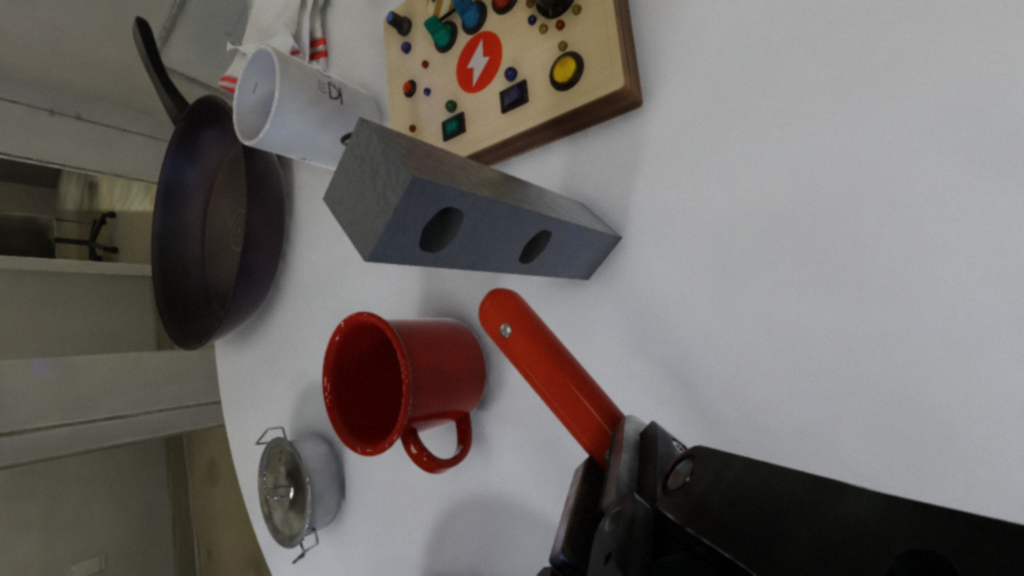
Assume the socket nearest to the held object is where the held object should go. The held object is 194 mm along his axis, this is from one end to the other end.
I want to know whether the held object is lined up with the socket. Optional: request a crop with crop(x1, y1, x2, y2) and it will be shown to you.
crop(320, 140, 600, 420)
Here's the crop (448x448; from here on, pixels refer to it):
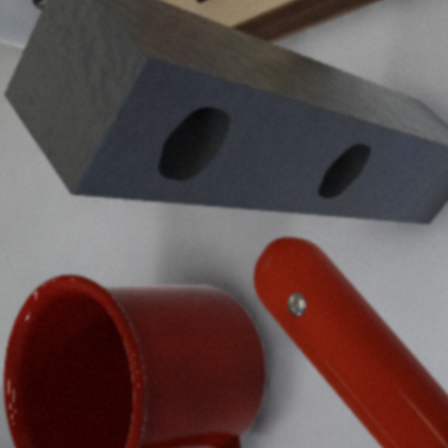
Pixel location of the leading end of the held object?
(268, 249)
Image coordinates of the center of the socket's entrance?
(194, 145)
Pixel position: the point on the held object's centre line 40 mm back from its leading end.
(383, 382)
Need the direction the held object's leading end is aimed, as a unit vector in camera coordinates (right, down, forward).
[-0.60, -0.65, 0.47]
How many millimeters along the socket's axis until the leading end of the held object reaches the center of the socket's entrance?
26.2 mm
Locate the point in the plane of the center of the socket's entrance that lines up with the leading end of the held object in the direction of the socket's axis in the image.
(207, 176)
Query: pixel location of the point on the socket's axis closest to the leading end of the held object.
(258, 220)
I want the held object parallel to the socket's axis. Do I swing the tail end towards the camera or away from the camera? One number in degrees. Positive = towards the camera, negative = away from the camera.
-1
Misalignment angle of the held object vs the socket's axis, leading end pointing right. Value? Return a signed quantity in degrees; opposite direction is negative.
-1
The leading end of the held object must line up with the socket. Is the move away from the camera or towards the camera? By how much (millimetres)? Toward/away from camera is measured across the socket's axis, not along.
Towards, 12.5 mm
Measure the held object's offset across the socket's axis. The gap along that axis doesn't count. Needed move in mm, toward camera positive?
12.5 mm
